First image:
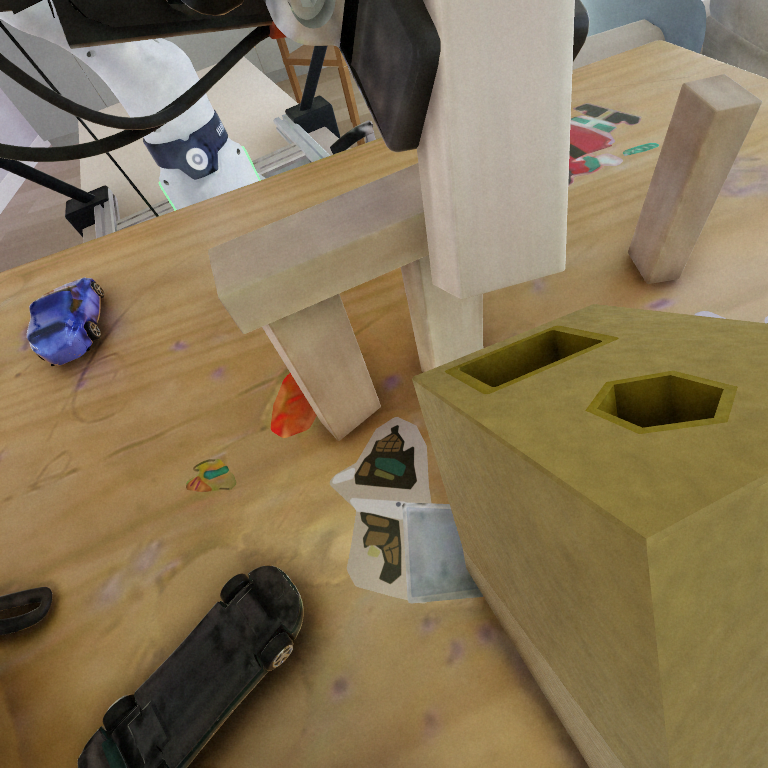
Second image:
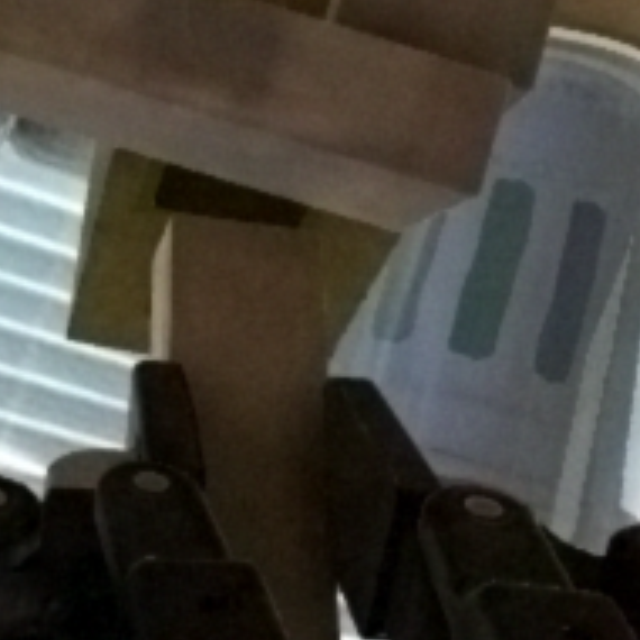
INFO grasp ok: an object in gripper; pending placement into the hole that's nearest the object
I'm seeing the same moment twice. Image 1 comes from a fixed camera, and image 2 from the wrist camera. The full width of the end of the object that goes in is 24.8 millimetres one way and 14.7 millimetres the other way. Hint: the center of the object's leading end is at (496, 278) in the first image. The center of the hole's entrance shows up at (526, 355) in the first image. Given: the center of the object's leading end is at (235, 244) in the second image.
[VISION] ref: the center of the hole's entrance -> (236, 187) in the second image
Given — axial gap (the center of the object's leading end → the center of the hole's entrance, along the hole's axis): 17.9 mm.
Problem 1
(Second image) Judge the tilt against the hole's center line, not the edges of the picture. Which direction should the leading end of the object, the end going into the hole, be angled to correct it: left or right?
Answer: right
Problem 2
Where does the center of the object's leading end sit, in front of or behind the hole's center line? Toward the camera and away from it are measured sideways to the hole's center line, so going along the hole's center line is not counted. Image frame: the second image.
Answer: In front
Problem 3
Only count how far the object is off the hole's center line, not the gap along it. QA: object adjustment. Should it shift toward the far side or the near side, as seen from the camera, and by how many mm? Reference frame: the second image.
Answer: Far side, 4.4 mm
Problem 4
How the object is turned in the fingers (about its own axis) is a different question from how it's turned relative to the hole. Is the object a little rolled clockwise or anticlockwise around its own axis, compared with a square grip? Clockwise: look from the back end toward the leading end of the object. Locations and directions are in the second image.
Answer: Clockwise
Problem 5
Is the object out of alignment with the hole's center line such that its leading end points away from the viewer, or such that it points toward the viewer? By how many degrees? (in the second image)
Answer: Toward, 11 degrees
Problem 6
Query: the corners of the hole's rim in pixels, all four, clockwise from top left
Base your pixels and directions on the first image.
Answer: (456, 368), (552, 329), (604, 340), (493, 387)
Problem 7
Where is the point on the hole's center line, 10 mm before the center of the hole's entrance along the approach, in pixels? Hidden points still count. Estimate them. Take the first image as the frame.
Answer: (518, 313)
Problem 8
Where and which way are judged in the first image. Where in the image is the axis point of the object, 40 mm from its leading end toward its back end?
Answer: (487, 53)
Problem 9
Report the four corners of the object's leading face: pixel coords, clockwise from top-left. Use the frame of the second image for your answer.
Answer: (172, 210), (323, 229), (293, 275), (152, 257)
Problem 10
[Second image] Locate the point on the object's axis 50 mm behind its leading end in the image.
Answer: (236, 532)
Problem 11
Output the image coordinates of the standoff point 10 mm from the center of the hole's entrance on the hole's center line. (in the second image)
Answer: (235, 228)
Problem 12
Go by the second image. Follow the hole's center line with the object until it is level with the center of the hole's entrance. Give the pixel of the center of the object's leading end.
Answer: (238, 169)
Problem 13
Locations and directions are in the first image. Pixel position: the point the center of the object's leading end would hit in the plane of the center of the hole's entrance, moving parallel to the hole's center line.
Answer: (511, 353)
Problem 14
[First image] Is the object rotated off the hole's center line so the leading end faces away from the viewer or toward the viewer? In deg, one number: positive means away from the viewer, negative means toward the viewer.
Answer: 6
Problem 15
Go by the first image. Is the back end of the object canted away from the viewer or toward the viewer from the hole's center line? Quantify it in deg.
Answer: Toward, 6 degrees
